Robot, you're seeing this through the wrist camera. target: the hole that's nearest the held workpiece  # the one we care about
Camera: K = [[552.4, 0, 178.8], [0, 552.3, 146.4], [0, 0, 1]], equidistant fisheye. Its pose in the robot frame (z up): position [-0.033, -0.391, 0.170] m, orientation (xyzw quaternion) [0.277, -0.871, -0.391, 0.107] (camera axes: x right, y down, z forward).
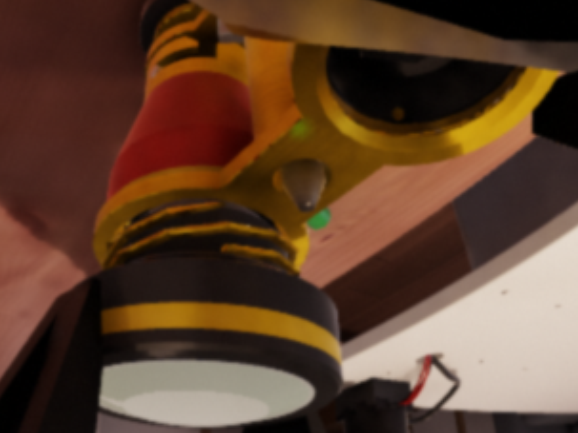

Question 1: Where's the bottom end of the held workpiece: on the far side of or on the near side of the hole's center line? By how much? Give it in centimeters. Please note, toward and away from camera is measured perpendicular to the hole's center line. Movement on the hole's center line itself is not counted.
near side, 2.11 cm
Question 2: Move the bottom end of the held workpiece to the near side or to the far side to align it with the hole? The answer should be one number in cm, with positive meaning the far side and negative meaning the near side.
2.11
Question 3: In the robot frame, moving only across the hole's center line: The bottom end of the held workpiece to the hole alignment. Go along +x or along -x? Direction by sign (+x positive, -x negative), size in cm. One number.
-1.23
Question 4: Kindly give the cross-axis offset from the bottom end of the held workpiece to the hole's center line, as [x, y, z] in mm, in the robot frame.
[-12.3, 17.1, 0.0]
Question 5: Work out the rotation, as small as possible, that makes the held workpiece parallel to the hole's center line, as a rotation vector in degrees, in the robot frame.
[1, -1, 0]
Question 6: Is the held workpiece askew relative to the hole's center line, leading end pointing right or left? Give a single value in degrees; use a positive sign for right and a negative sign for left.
1
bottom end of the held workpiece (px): (202, 235)
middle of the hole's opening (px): (200, 254)
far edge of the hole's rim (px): (200, 294)
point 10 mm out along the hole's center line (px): (200, 290)
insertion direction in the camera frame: [0.03, -0.74, 0.67]
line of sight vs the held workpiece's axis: 57°
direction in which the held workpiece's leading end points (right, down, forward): [0.05, -0.74, 0.67]
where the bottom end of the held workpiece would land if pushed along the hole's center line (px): (202, 204)
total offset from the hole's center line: 2.11 cm
